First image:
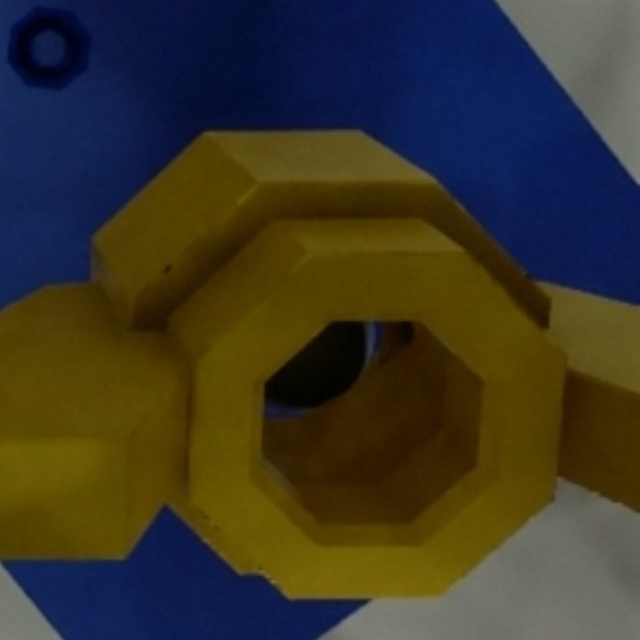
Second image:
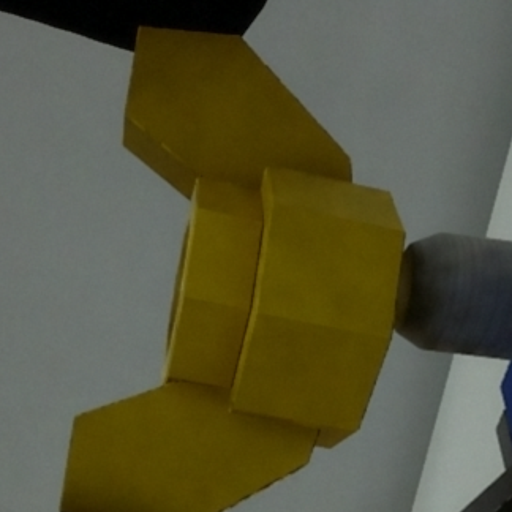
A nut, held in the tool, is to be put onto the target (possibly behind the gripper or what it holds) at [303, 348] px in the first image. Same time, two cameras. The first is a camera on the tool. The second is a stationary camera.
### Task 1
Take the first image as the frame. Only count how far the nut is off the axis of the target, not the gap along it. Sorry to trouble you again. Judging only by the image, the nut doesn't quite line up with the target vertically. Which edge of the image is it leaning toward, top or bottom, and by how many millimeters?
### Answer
Top, 5.0 mm
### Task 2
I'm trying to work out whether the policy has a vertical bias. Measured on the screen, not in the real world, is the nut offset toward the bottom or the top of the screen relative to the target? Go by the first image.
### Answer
Top
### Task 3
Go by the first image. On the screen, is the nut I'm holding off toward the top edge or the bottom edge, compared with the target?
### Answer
top
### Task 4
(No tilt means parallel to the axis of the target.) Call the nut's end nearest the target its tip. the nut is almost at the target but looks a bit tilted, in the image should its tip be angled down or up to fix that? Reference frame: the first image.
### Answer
its tip should be angled down.
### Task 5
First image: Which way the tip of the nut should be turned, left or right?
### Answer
It should be turned to the right.
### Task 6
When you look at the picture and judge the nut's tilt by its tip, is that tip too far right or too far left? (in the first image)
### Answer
The tip is too far left.
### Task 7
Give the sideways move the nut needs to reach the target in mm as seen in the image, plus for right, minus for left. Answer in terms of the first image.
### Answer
+4.3 mm
